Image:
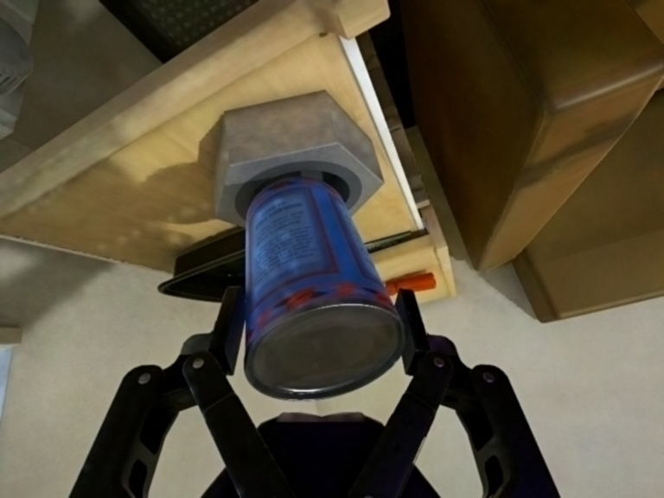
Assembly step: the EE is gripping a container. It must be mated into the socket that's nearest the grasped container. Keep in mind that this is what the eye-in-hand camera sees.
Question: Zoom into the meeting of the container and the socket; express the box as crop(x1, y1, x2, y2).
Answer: crop(150, 150, 450, 450)
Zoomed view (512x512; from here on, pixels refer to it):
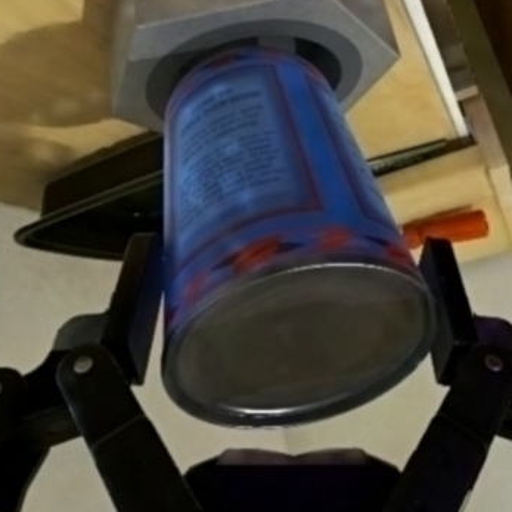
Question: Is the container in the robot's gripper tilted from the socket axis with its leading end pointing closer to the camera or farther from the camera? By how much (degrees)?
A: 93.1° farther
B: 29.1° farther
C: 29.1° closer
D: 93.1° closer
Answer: B
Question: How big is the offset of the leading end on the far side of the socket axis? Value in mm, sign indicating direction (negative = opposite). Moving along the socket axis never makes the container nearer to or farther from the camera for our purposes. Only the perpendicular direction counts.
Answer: -7.3
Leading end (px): (253, 124)
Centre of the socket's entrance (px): (257, 88)
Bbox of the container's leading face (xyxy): [164, 45, 335, 189]
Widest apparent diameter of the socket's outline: 174 px
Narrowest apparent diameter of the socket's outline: 90 px
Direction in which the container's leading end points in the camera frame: [-0.21, -0.62, 0.76]
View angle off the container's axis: 34.4°
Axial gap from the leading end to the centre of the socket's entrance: 21.5 mm
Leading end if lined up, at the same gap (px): (264, 130)
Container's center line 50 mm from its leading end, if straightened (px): (272, 236)
